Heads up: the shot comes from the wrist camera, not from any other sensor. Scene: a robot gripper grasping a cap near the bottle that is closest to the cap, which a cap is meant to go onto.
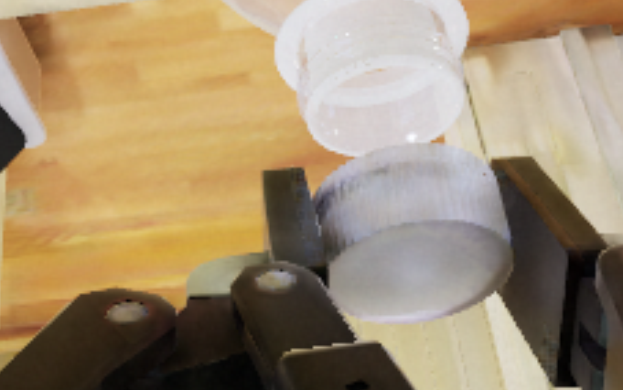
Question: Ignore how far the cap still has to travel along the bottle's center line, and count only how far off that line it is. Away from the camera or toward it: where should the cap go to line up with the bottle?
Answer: Toward it
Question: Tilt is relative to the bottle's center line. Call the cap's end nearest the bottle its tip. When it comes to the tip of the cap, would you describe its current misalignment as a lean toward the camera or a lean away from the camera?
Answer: Away
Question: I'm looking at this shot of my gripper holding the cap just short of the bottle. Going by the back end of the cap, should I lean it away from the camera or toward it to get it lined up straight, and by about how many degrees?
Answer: Away from the camera, 5°
